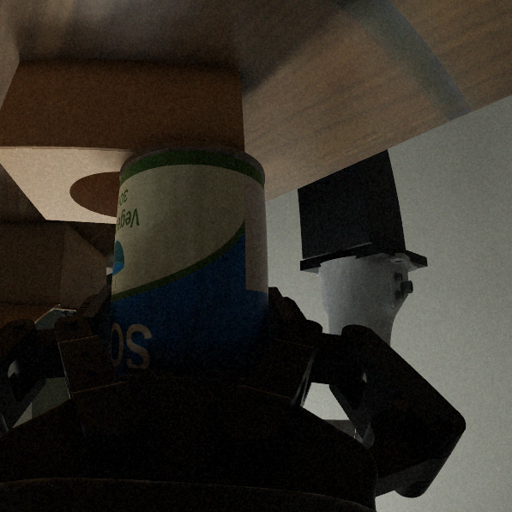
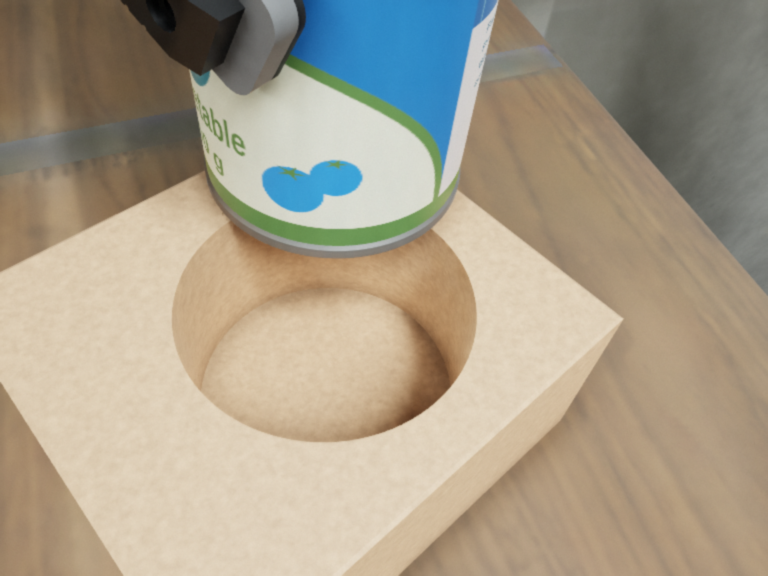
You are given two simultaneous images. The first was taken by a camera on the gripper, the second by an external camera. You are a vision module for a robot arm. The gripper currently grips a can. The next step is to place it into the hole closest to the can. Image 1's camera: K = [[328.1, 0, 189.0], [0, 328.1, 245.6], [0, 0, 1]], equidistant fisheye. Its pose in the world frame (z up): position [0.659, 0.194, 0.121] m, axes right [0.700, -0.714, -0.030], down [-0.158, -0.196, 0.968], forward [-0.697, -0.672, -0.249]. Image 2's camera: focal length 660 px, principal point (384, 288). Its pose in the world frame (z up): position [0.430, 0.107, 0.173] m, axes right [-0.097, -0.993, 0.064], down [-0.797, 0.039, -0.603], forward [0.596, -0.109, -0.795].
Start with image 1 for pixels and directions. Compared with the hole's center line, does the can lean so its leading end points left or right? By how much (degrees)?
Left, 0.6 deg

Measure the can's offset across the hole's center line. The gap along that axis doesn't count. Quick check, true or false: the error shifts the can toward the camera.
True

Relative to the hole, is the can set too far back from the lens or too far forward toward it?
Too far forward toward the lens, 32.8 mm.

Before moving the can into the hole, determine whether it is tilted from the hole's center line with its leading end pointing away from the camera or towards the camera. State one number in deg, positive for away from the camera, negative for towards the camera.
-0.8

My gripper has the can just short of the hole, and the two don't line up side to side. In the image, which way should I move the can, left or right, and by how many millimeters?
Left, 30.3 mm

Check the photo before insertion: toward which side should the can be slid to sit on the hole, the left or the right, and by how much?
The left, 30.3 mm
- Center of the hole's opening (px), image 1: (130, 199)
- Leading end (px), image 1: (192, 178)
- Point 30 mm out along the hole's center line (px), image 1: (125, 252)
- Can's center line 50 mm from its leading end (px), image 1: (190, 287)
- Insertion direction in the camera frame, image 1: [0.03, -0.97, 0.25]
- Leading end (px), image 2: (334, 162)
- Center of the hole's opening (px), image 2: (327, 301)
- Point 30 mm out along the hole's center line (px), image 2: (326, 207)
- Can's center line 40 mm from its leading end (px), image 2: (338, 22)
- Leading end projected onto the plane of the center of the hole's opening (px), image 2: (334, 164)
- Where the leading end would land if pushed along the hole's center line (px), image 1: (192, 176)
